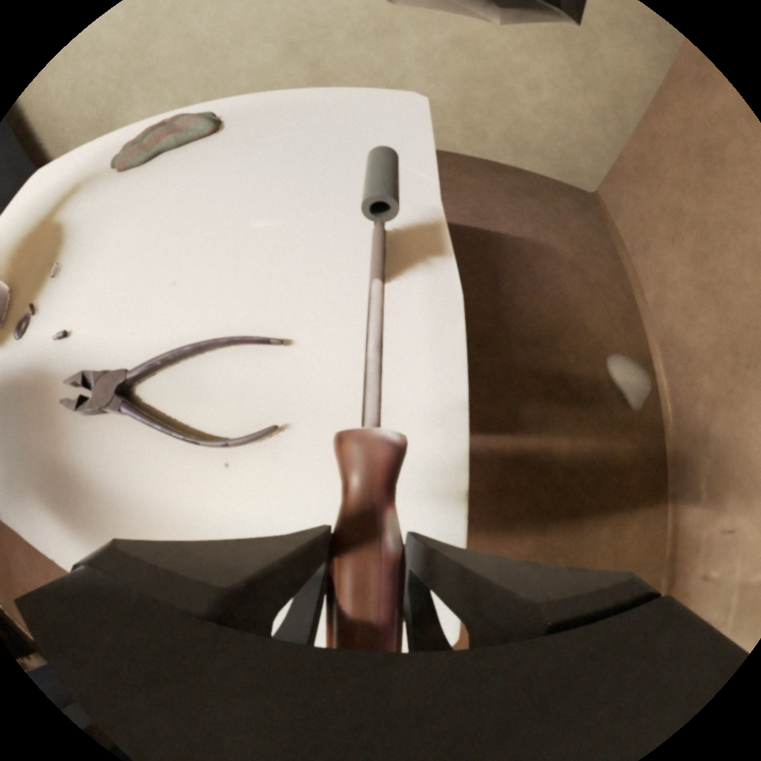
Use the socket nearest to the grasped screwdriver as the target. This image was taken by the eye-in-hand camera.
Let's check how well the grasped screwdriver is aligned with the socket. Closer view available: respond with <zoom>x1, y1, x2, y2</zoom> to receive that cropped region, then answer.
<zoom>330, 180, 430, 280</zoom>
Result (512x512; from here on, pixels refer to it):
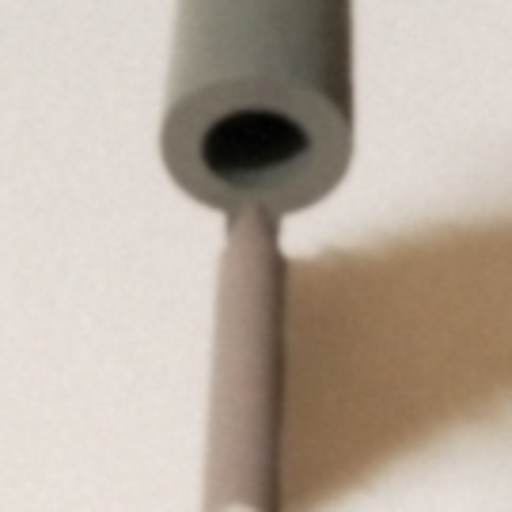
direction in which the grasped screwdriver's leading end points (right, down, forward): [0.03, -0.93, 0.36]
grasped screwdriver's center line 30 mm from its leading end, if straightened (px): [242, 451]
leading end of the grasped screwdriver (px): [254, 208]
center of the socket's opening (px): [256, 150]
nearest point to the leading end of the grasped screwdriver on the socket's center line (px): [254, 178]
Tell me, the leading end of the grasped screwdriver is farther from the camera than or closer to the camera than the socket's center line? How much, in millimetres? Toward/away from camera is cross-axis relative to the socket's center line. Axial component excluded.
farther, 3.7 mm
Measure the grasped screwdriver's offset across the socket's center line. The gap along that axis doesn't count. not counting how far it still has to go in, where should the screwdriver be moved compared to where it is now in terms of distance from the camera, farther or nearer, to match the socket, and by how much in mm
nearer, 3.7 mm
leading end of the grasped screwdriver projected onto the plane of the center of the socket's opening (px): [255, 180]
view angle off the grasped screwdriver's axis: 40°
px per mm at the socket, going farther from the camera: 8.1
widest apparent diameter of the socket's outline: 112 px
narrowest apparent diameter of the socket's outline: 82 px
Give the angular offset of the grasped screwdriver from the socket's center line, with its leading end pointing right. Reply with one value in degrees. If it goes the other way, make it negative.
0
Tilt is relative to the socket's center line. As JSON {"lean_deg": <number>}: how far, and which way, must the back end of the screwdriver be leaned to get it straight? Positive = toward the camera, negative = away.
{"lean_deg": -2}
